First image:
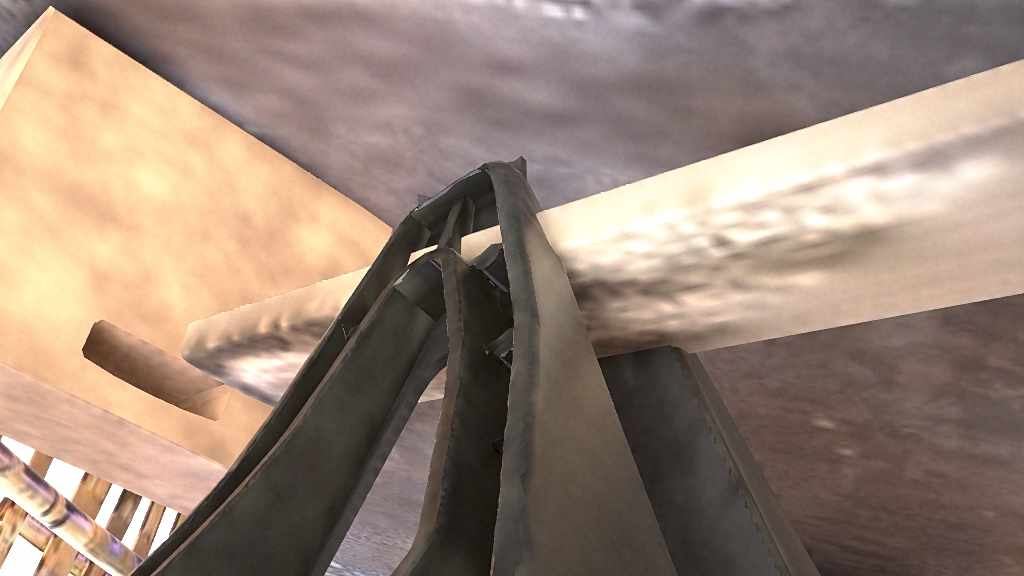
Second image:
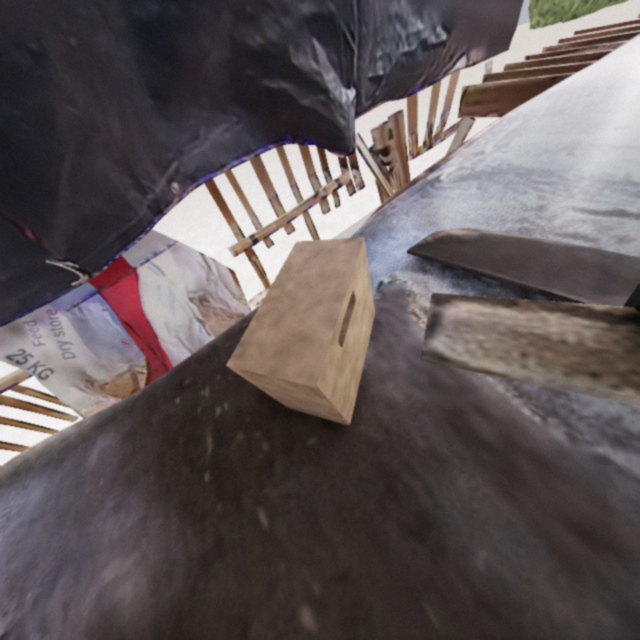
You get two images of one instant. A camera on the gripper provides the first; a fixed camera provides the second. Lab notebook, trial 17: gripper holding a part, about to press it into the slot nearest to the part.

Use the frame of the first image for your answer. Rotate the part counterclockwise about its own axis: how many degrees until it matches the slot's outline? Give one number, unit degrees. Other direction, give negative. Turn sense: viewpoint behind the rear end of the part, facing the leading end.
-3
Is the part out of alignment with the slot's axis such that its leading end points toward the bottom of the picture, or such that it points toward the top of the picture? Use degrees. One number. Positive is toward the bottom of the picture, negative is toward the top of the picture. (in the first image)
-4
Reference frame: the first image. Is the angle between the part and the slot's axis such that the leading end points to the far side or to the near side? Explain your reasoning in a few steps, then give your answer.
Leading end at (254, 374)
50 mm back along its center line: (529, 308)
If it were straight, that would be at (506, 284)
The difference has a component of 13.9 px to the far side
At about 7.24 px/mm, that's 13.9 / 7.24 = 1.9 mm
Its rear end leans asin(1.9 / 50) = 2° that way, so its leading end points to the near side
Answer: Near side
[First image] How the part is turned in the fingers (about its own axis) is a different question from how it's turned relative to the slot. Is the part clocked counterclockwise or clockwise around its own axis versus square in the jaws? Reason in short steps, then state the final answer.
Across its leading end, its midline runs from (248, 395) to (261, 353)
Square in the fingers, that would run from (245, 394) to (263, 354)
So it's rolled about 8° counterclockwise
Answer: Counterclockwise
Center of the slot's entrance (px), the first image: (158, 373)
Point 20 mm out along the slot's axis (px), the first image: (224, 346)
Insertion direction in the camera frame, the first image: [-0.65, 0.23, 0.72]
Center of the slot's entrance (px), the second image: (347, 317)
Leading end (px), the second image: (426, 324)
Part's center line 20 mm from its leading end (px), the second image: (511, 336)
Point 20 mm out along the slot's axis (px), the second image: (405, 322)
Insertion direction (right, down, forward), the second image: [-0.91, -0.09, 0.41]
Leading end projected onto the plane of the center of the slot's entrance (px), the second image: (343, 317)
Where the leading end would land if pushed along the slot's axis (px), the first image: (164, 406)
